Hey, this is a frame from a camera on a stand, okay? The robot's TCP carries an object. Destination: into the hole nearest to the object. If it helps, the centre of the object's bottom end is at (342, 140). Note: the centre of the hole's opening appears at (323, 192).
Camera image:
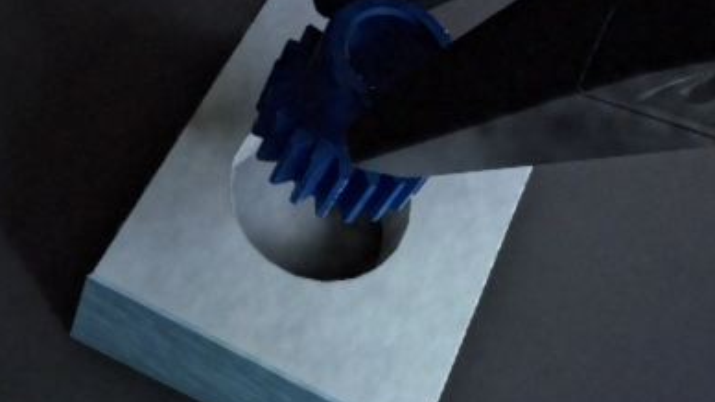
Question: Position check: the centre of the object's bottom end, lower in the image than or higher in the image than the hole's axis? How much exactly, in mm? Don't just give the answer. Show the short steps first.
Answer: Lower end at (342, 140), hole at (323, 192)
Gap along the axis ≈ 14.7 mm
Pushed straight in, it lands at (311, 185)
Its miss has a component of 5.6 px toward the top of the picture
Scale that way ≈ 6.82 px/mm
Offset = 5.6 / 6.82 = 0.8 mm
Answer: 0.8 mm higher
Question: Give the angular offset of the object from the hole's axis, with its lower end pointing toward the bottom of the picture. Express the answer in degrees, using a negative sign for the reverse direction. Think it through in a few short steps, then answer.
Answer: Lower end at (342, 140)
20 mm back along its center line: (394, 55)
If it were straight, that would be at (394, 63)
The difference has a component of 8.5 px toward the top of the picture
At about 7.97 px/mm, that's 8.5 / 7.97 = 1.1 mm
Its top leans asin(1.1 / 20) = 3° that way, so its lower end points toward the bottom of the picture
Answer: 3
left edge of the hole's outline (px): (229, 177)
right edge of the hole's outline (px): (410, 206)
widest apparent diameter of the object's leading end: 182 px
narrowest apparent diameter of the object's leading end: 152 px
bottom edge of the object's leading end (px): (338, 222)
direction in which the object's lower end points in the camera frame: [-0.39, 0.46, 0.80]
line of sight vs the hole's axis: 27°
